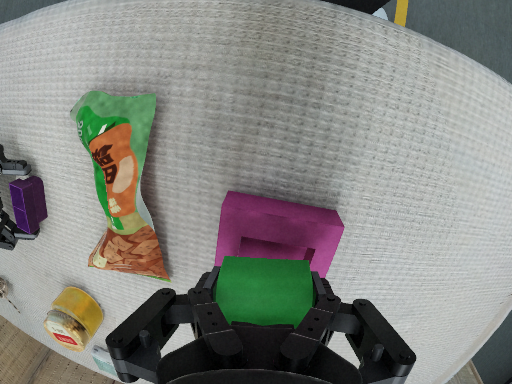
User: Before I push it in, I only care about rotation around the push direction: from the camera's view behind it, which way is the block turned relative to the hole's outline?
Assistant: Counterclockwise
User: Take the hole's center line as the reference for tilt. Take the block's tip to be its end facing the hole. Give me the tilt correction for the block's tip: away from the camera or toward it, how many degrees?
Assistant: Toward the camera, 2°
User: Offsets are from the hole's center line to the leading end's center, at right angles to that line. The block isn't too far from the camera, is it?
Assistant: No, it isn't.
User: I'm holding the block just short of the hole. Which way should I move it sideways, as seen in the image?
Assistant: Right.
